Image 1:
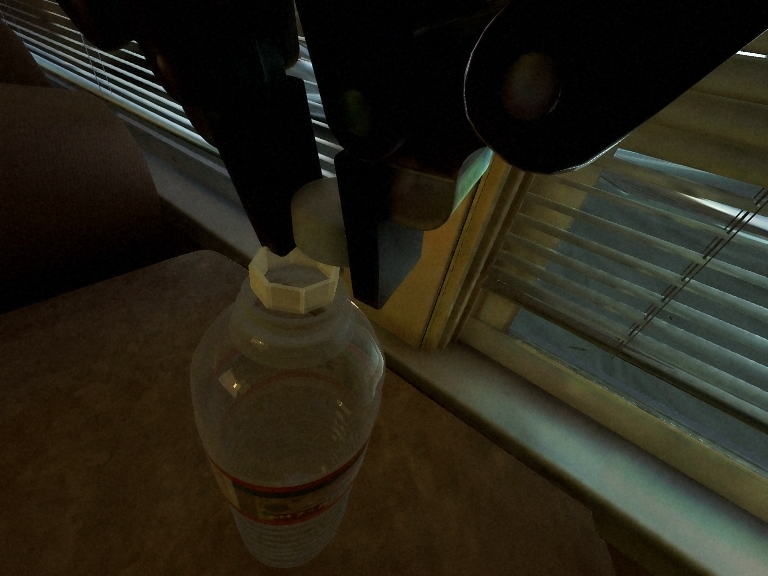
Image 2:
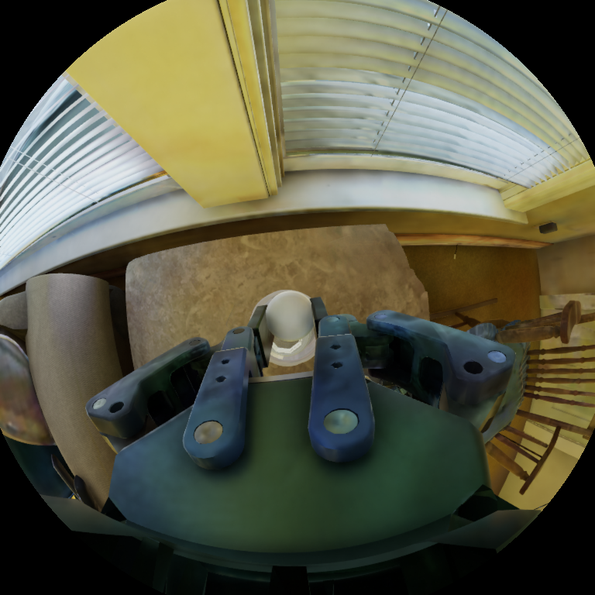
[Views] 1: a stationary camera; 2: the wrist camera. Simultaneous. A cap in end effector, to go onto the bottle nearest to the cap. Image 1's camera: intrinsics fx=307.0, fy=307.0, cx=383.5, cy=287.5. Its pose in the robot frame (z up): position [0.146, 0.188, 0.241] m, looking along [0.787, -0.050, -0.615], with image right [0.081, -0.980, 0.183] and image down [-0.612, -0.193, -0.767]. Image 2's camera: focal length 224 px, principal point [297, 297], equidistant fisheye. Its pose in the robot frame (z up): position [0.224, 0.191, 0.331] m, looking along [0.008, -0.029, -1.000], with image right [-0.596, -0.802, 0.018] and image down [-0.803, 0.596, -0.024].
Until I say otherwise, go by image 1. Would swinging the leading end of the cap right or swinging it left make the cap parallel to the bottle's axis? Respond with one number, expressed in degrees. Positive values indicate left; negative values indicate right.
6
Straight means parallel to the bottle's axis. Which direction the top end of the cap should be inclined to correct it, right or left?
It should be inclined to the right.
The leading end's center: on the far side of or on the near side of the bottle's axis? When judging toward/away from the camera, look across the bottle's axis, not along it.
Far side
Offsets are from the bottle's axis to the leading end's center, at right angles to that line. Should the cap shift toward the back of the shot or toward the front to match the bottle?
Toward the front
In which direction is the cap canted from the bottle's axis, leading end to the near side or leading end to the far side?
Far side
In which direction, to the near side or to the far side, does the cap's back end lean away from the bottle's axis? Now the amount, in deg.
Near side, 3 deg
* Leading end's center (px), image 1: [347, 235]
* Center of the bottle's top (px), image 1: [296, 263]
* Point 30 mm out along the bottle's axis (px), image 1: [297, 139]
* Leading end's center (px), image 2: [290, 314]
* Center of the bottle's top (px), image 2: [284, 336]
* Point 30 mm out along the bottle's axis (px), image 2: [282, 345]
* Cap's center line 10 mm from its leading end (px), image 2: [290, 317]
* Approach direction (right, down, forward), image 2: [-0.02, 0.02, 1.00]
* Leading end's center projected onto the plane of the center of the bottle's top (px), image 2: [290, 314]
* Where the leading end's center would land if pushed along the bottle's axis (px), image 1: [345, 254]
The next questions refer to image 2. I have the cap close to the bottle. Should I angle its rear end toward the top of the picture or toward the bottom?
Top
